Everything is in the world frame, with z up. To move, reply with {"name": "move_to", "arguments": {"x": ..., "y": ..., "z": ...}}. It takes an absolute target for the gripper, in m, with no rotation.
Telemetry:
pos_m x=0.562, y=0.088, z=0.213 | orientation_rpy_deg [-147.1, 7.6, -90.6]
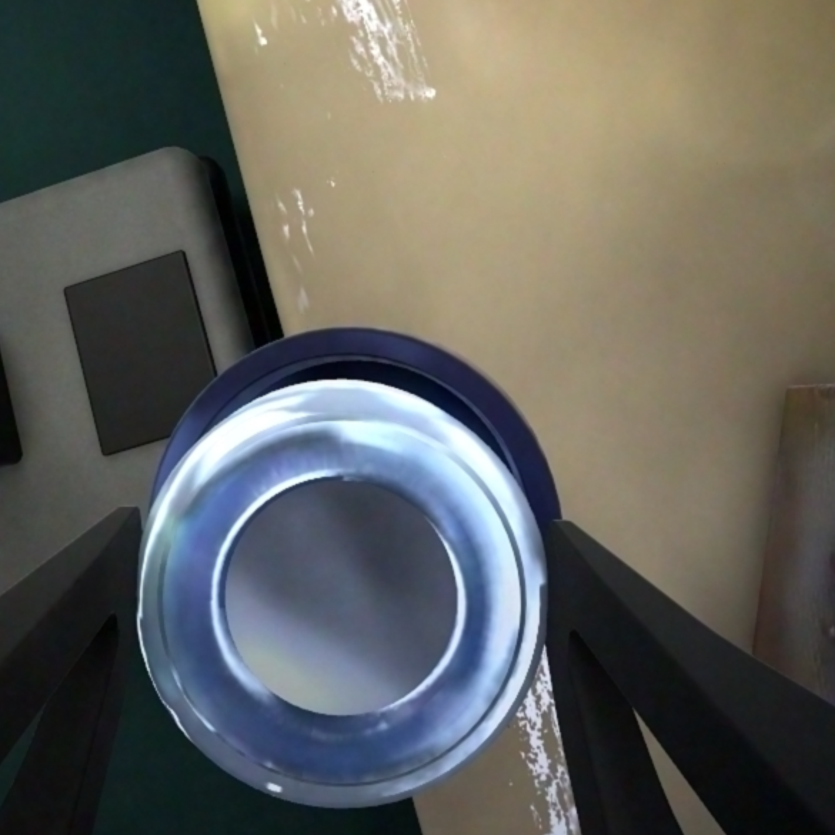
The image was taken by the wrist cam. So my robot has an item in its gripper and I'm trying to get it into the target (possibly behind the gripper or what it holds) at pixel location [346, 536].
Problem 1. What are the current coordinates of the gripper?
x=0.562, y=0.088, z=0.213
